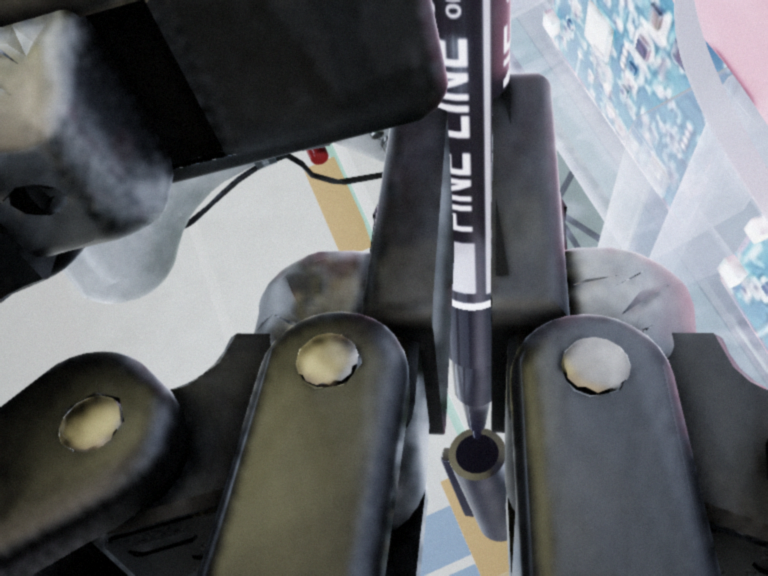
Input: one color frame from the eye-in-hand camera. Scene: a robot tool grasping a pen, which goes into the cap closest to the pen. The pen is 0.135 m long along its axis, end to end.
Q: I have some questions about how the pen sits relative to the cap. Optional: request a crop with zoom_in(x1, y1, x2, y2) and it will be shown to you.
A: zoom_in(360, 330, 560, 530)
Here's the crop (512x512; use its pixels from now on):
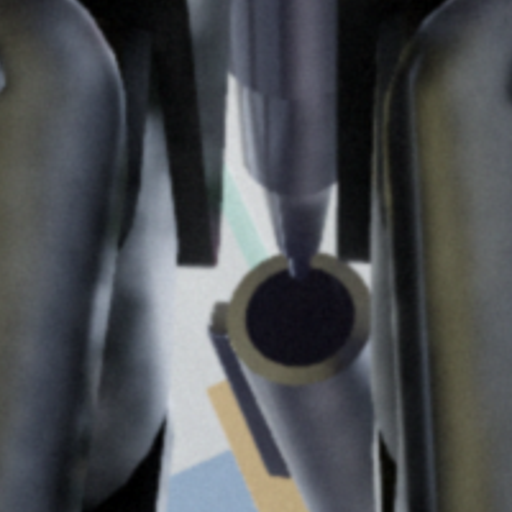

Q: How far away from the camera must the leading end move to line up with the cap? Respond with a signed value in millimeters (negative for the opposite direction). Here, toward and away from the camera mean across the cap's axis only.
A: -1.4

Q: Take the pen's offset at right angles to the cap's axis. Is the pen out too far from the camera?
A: Yes

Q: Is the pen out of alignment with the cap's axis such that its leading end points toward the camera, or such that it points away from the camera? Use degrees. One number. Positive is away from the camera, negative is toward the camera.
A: -3

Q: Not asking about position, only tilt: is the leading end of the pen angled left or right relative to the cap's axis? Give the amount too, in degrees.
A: left, 9°

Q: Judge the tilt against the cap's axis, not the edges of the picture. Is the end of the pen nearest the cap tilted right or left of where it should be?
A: left

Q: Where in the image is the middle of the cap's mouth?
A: [299, 316]

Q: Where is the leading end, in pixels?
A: [299, 277]

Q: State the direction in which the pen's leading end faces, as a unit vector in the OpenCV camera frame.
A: [0.11, 0.71, 0.70]

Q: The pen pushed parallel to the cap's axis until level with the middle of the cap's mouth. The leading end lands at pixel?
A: [305, 295]
